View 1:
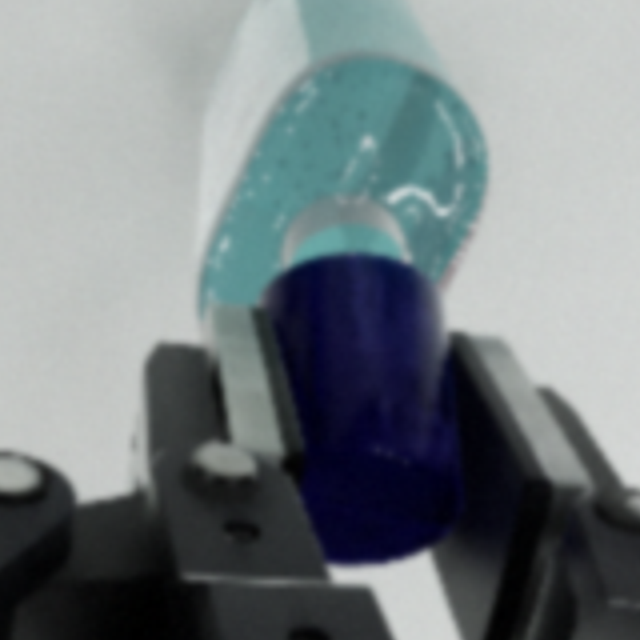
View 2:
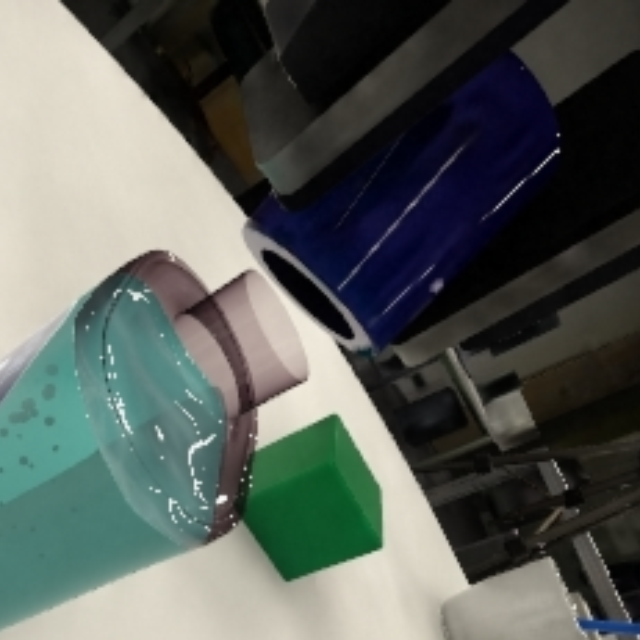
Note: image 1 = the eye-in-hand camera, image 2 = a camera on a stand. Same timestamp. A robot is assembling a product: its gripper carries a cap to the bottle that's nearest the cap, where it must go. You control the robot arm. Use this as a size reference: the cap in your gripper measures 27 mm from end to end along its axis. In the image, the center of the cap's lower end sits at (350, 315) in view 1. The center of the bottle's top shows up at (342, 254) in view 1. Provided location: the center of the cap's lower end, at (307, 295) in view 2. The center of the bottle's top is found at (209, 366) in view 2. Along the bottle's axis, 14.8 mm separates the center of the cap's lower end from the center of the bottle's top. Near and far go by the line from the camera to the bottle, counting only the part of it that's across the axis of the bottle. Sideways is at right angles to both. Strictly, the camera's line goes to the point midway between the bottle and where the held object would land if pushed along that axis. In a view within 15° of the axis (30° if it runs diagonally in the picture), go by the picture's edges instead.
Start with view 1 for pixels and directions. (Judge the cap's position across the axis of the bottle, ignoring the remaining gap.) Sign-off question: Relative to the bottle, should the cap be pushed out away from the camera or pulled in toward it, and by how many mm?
In toward the camera, 2 mm
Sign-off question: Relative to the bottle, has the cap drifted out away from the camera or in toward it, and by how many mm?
Out away from the camera, 2 mm
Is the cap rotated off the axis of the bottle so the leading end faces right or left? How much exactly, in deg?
right, 7 degrees
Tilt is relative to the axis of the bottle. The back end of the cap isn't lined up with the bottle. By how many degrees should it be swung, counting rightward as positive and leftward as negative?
+7°
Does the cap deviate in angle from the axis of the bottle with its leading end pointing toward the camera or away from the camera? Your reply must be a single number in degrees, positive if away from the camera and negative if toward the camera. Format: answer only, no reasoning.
-27
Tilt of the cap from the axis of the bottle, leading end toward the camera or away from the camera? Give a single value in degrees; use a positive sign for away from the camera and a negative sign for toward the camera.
-27
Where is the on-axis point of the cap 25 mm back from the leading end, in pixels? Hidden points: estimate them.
(353, 500)
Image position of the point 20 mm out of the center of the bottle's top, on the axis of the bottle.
(353, 317)
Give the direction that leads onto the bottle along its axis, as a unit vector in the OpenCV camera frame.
[0.14, -0.35, 0.93]
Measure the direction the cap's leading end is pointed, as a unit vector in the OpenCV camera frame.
[0.12, -0.75, 0.65]
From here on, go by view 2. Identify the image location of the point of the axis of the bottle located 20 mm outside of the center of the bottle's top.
(351, 284)
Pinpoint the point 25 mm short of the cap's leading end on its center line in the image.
(462, 123)
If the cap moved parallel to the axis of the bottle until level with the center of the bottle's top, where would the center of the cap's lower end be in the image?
(207, 354)
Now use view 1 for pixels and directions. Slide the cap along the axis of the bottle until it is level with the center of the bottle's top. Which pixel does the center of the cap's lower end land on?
(341, 268)
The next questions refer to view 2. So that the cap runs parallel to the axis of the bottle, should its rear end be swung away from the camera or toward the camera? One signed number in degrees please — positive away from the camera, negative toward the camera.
-22
